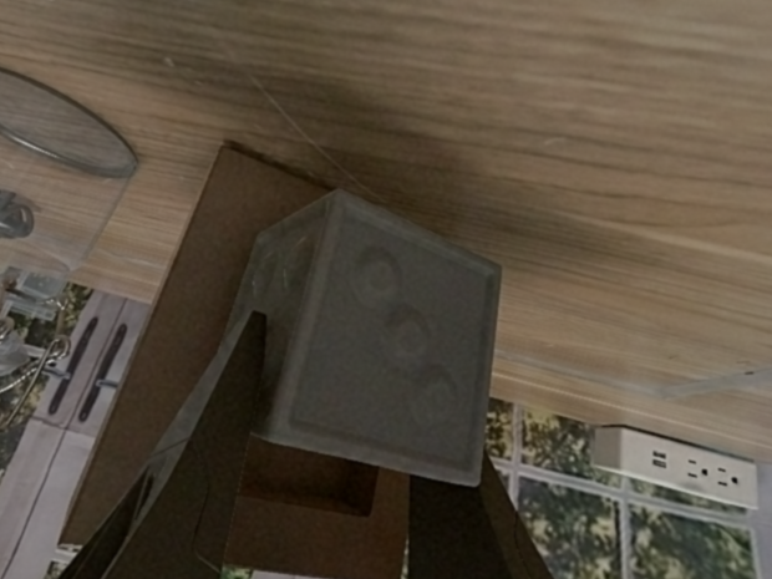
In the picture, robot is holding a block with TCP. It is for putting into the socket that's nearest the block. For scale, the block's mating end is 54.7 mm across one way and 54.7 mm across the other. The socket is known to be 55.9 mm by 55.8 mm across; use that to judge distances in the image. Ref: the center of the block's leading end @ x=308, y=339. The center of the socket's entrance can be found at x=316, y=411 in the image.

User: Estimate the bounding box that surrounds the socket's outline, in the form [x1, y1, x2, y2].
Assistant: [208, 307, 401, 518]

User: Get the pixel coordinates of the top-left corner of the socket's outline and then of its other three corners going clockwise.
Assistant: x=265, y=307, x=401, y=350, x=369, y=518, x=208, y=490

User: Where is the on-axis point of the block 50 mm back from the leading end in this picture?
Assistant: x=397, y=336

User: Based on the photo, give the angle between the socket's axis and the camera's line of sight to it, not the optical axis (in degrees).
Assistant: 22 degrees

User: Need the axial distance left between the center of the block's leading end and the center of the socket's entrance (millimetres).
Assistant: 13.6 mm

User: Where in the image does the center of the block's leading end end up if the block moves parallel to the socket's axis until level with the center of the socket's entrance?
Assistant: x=294, y=340

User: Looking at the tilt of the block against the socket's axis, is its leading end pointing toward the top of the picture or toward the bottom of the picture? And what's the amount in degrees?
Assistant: up, 1 degree

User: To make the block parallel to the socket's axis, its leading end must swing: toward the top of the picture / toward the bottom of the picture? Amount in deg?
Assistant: down, 1 degree

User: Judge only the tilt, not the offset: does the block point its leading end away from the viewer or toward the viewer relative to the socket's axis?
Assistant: toward

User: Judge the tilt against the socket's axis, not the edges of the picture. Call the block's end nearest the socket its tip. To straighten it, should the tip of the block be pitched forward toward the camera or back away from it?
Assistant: The tip should be pitched back away from the camera.

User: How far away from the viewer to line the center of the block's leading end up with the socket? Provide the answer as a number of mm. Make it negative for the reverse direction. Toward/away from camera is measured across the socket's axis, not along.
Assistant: 11.0

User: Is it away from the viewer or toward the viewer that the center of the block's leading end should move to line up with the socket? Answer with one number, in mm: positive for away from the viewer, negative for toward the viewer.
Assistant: 11.0
